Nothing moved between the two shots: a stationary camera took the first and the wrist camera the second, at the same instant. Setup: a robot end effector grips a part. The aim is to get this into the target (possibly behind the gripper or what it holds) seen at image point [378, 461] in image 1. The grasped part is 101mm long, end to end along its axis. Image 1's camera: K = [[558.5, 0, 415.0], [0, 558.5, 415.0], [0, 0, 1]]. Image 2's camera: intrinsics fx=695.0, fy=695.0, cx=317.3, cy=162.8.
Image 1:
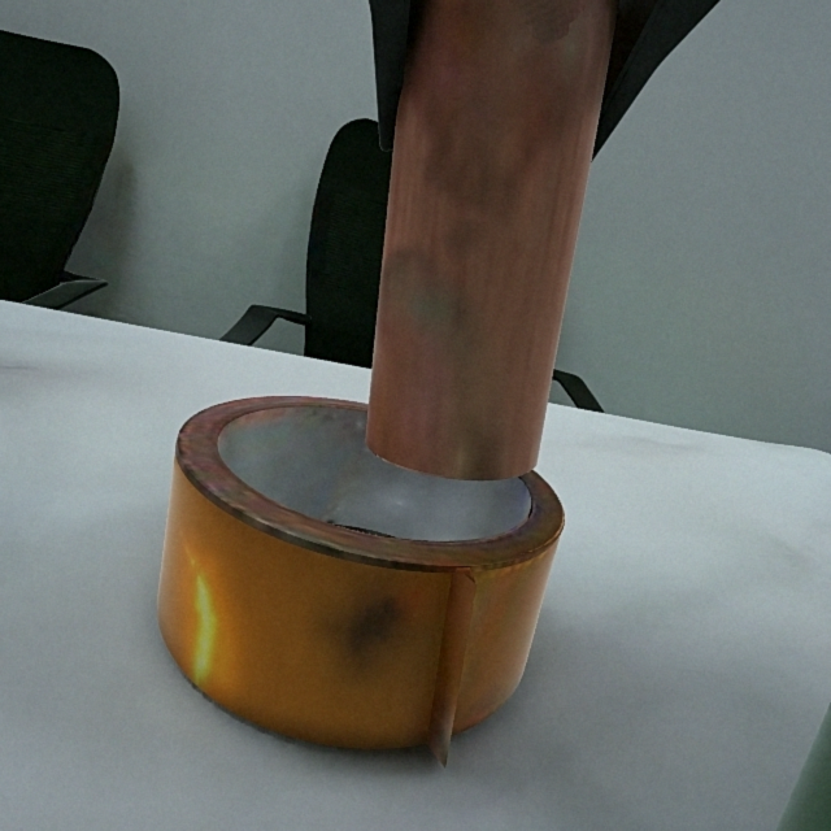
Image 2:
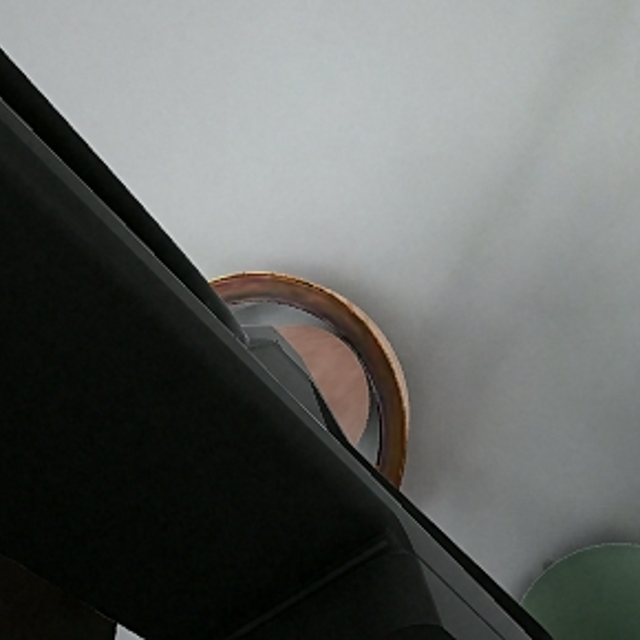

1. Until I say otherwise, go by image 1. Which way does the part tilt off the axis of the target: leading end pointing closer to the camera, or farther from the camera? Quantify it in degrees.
1° closer
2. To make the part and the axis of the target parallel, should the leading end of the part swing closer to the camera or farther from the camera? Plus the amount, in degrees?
1° farther
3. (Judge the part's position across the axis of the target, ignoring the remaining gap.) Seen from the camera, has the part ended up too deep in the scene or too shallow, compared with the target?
Too deep
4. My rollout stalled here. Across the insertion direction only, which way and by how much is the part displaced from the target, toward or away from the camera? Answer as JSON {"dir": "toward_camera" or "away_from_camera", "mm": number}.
{"dir": "away_from_camera", "mm": 5}
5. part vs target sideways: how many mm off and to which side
17 mm, right
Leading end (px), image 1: (450, 450)
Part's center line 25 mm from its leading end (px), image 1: (463, 351)
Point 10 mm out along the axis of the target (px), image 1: (387, 423)
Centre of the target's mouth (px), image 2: (255, 429)
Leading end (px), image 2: (299, 397)
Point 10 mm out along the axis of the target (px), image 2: (249, 434)
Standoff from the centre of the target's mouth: 0.006 m
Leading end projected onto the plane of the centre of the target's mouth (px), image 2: (301, 395)
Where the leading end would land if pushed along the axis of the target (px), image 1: (445, 470)
